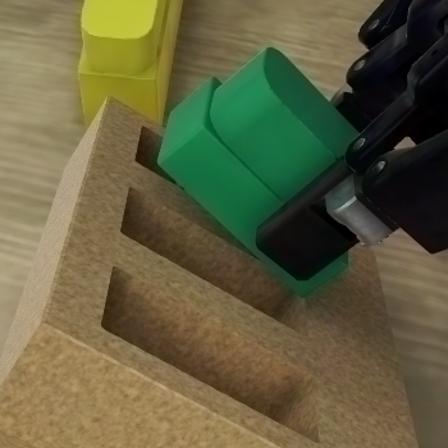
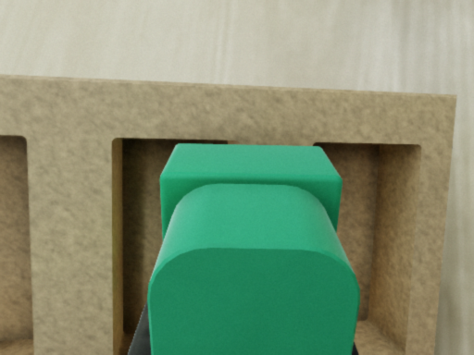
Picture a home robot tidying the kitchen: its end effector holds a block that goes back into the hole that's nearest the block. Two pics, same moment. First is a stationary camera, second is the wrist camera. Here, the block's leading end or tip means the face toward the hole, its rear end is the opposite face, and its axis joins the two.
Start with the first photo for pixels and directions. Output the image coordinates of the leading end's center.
[236, 205]
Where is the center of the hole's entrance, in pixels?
[217, 260]
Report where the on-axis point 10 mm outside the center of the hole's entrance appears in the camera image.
[235, 235]
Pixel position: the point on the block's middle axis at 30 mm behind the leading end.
[311, 148]
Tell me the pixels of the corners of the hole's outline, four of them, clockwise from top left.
[129, 185], [303, 285], [309, 338], [119, 232]
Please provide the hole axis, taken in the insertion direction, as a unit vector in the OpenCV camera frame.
[-0.52, 0.72, 0.45]
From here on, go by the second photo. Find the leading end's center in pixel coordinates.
[244, 270]
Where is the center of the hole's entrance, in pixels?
[176, 260]
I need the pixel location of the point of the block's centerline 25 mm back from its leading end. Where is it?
[246, 349]
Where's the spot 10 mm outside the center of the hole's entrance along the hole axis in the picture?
[176, 274]
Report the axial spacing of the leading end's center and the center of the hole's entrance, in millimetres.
12 mm
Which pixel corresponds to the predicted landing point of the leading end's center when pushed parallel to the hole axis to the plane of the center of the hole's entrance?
[236, 254]
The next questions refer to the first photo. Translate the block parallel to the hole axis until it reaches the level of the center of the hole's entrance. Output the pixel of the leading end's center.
[215, 235]
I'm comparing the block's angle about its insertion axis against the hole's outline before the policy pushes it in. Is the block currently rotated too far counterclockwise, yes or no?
Yes.
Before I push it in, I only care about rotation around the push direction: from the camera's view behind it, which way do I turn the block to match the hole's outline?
Clockwise
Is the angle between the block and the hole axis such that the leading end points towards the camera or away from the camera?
Away
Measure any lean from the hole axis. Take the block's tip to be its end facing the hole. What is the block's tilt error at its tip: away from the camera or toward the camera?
The tip is off by 5° away from the camera.
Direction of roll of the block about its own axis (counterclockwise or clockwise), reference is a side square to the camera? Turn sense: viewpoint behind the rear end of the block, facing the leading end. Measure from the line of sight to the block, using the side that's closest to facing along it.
Counterclockwise
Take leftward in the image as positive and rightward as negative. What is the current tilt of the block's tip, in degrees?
16°
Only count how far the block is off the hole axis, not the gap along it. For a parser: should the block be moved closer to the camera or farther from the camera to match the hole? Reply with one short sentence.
It should be moved closer to the camera.
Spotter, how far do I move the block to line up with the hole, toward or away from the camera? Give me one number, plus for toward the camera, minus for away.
+15 mm
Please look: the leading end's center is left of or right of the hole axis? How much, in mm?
Left, 5 mm
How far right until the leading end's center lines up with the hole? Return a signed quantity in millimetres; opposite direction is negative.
5
